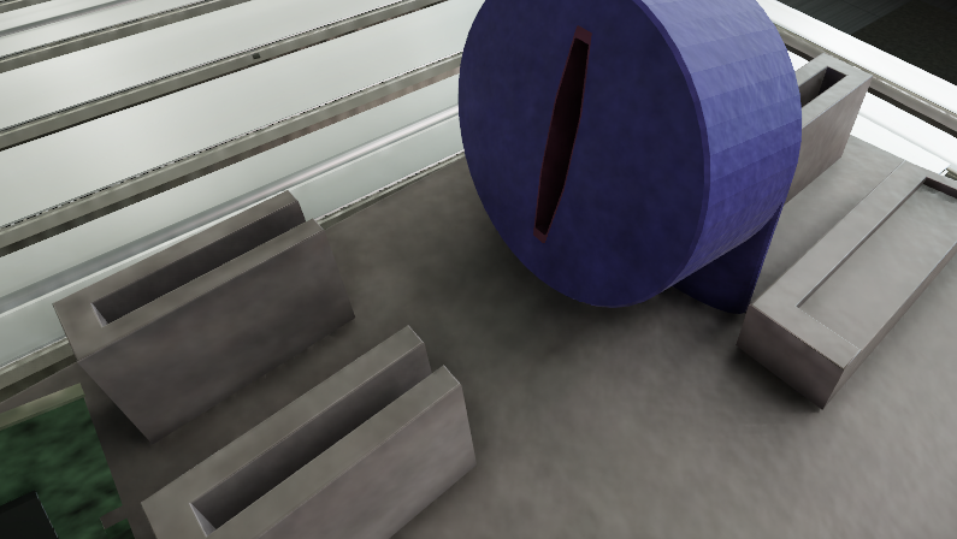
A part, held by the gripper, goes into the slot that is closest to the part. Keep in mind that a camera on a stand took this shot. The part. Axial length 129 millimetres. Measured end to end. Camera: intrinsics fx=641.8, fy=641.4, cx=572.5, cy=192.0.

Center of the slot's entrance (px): (559, 145)
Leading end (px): (116, 484)
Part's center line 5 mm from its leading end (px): (57, 512)
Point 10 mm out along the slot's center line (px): (508, 161)
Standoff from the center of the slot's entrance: 61.8 mm
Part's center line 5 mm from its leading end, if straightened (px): (57, 512)
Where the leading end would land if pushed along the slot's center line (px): (547, 274)
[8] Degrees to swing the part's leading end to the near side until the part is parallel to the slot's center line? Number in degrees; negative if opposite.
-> 0
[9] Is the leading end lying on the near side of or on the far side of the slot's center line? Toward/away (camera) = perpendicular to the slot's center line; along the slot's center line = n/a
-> Far side
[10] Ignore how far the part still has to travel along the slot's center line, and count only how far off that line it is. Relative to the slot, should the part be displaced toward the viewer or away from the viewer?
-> Toward the viewer
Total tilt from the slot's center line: 0°
